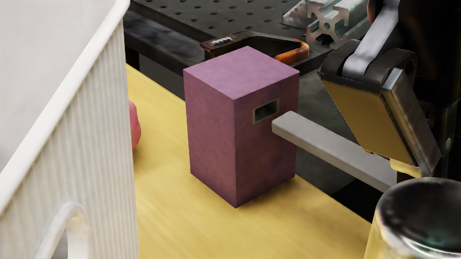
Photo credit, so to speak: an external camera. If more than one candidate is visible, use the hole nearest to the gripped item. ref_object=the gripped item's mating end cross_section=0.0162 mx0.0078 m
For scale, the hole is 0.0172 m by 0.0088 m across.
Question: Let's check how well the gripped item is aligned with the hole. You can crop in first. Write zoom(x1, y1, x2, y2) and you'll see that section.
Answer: zoom(220, 50, 380, 210)
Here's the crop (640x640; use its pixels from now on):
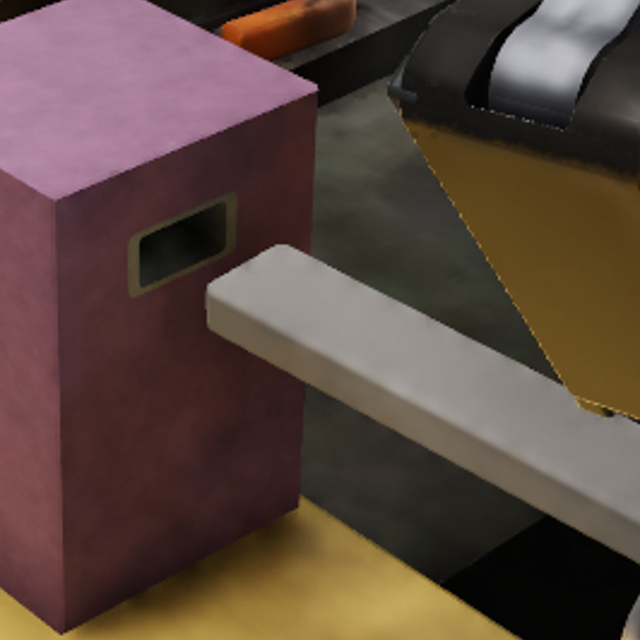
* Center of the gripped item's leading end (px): (237, 282)
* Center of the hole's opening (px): (183, 244)
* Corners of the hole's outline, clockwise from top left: (139, 238), (227, 199), (226, 250), (139, 289)
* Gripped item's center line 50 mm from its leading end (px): (518, 432)
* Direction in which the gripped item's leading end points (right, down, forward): [-0.70, -0.41, 0.59]
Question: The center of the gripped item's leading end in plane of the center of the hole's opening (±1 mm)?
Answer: No
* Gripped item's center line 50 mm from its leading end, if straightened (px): (496, 434)
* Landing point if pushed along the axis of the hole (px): (189, 254)
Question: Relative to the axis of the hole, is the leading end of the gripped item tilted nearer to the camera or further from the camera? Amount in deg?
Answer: Nearer, 5°
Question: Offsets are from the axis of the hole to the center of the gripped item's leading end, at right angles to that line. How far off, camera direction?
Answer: 2.4 mm too far from the camera.
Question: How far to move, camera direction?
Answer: 2.4 mm toward the camera.
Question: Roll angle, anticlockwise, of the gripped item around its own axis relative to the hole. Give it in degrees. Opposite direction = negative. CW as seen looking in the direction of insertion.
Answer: 5
